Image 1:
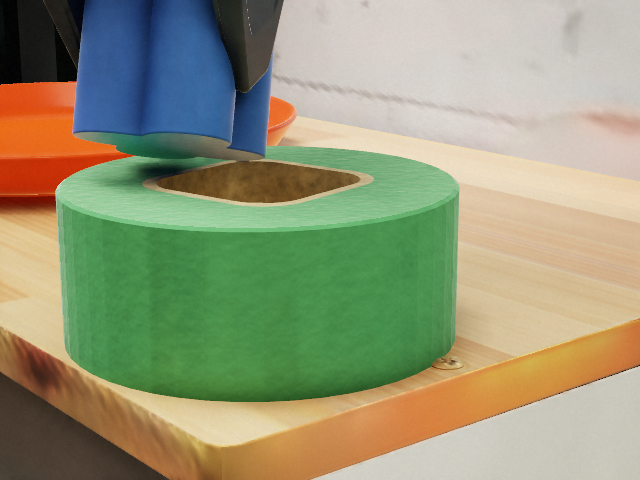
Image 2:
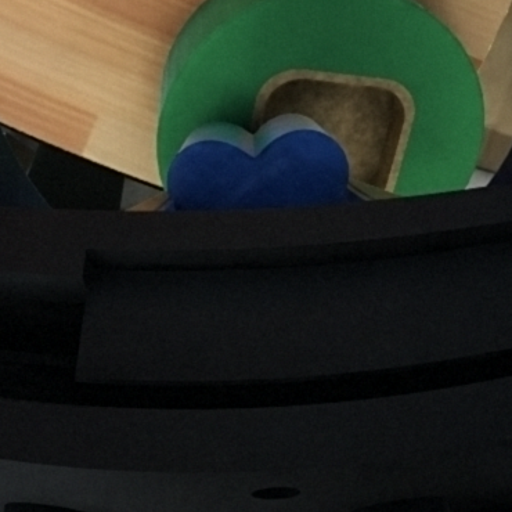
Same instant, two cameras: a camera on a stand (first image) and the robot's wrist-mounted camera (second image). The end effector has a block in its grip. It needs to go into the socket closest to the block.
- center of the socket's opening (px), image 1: [259, 180]
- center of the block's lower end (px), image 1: [170, 147]
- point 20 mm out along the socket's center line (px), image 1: [257, 90]
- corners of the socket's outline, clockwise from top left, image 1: [137, 184], [250, 158], [377, 177], [269, 207]
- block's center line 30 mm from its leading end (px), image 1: [182, 14]
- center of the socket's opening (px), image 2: [327, 148]
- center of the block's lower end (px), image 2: [258, 187]
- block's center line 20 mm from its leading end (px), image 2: [260, 203]
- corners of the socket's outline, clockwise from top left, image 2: [271, 73], [412, 90], [378, 213], [244, 202]
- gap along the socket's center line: 7.0 mm
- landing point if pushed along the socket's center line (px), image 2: [256, 174]
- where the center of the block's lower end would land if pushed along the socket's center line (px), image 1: [171, 178]
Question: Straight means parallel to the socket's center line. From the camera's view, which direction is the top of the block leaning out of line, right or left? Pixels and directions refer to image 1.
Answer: Right
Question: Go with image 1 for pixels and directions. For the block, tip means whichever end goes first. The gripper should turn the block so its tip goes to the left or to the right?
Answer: So the tip goes to the right.
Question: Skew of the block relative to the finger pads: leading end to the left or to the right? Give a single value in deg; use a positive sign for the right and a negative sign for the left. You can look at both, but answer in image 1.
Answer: 0
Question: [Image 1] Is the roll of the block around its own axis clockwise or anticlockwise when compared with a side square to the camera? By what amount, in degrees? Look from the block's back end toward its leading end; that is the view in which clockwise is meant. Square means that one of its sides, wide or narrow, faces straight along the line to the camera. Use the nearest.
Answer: clockwise, 29 degrees
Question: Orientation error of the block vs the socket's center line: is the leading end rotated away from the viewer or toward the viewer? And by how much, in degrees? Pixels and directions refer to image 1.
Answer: toward, 19 degrees
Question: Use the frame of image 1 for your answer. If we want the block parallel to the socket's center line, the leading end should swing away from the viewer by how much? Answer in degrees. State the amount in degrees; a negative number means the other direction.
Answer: +19
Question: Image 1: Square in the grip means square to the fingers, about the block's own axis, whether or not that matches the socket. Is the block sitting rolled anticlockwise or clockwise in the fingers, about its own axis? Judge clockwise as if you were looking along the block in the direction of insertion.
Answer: anticlockwise
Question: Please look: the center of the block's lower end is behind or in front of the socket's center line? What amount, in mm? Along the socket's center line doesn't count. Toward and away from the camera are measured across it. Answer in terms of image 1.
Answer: behind, 4.5 mm
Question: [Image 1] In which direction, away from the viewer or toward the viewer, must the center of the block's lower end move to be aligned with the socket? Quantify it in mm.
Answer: toward, 4.5 mm
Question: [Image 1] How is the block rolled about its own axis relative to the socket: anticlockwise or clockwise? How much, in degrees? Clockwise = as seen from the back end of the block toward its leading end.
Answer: anticlockwise, 16 degrees
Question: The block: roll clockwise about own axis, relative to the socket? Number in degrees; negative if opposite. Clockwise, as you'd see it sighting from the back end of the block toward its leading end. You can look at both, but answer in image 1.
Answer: -16
